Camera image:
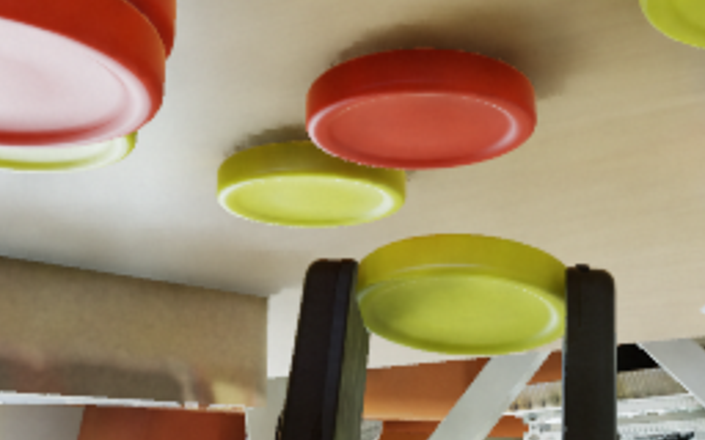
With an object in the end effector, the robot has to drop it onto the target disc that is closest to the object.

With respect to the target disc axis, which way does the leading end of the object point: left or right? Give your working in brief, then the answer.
Leading end at [465, 281]
10 mm back along its center line: [461, 348]
If it were straight, that would be at [467, 352]
The difference has a component of 6.2 px left
At about 7.23 px/mm, that's 6.2 / 7.23 = 0.9 mm
Its back end leans asin(0.9 / 10) = 5° that way, so its leading end points right
Answer: right

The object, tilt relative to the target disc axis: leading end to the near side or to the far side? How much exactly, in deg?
far side, 12 deg

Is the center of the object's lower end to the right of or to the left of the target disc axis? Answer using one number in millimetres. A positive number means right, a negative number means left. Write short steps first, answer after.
Leading end at [465, 281], target disc at [422, 134]
Gap along the axis ≈ 19.0 mm
Pushed straight on, it lands at [460, 156]
Its miss has a component of 36.8 px right
Scale that way ≈ 6.99 px/mm
Offset = 36.8 / 6.99 = 5.3 mm
Answer: 5.3

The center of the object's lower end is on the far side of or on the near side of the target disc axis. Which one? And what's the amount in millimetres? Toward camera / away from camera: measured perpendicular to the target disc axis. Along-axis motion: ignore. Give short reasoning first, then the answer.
Leading end at [465, 281], target disc at [422, 134]
Gap along the axis ≈ 19.0 mm
Pushed straight on, it lands at [460, 156]
Its miss has a component of 22.7 px to the far side
Scale that way ≈ 2.46 px/mm
Offset = 22.7 / 2.46 = 9.2 mm
Answer: far side, 9.2 mm
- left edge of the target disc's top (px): [306, 138]
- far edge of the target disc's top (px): [425, 172]
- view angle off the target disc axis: 69 deg
